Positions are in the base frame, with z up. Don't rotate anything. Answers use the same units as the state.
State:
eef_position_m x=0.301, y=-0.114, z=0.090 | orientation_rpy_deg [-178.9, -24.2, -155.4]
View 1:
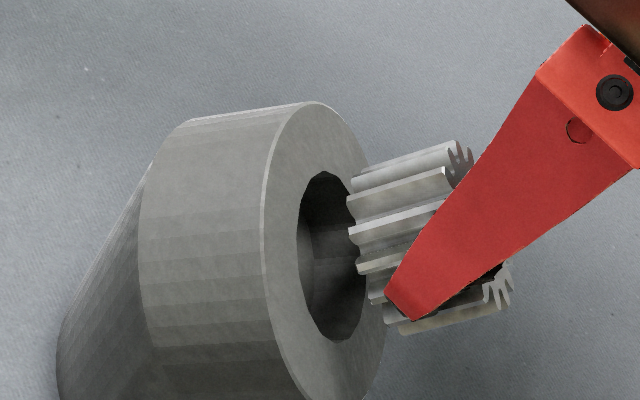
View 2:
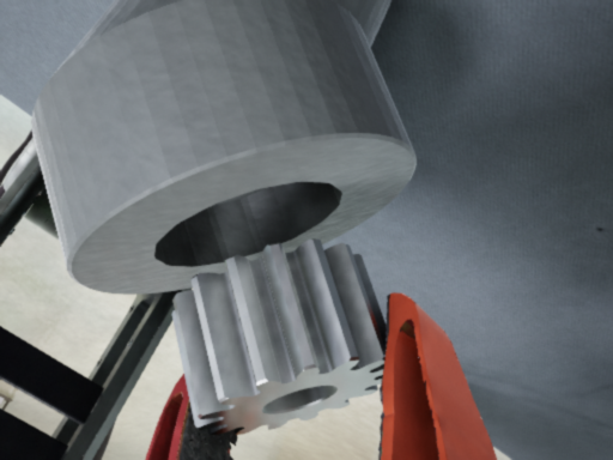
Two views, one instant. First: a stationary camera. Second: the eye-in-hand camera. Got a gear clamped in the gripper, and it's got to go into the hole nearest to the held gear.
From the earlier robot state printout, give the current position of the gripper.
x=0.301, y=-0.114, z=0.090
